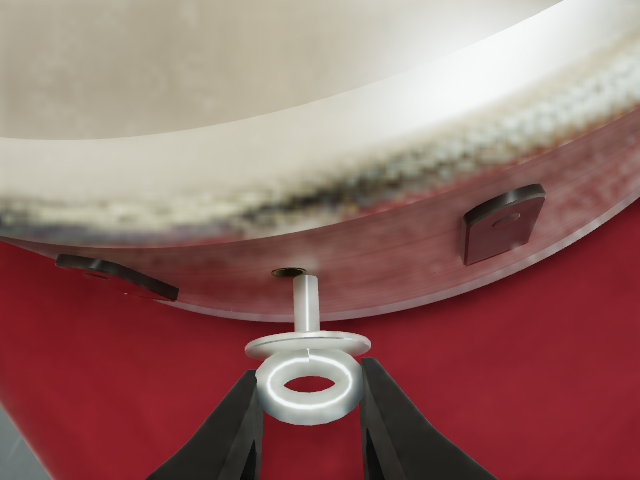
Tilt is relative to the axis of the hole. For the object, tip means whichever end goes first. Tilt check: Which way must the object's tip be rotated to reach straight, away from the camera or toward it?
The tip must be rotated 5° toward the camera.
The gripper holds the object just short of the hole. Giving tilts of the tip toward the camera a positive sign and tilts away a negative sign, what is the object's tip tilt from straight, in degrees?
-5°
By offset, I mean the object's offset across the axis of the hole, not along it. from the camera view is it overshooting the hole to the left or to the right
to the right
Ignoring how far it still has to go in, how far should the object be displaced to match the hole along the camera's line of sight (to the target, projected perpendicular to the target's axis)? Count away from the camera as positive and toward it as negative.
-2 mm
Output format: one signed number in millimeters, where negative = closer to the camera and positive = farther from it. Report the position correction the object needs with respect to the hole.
-2
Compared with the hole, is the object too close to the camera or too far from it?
Too far
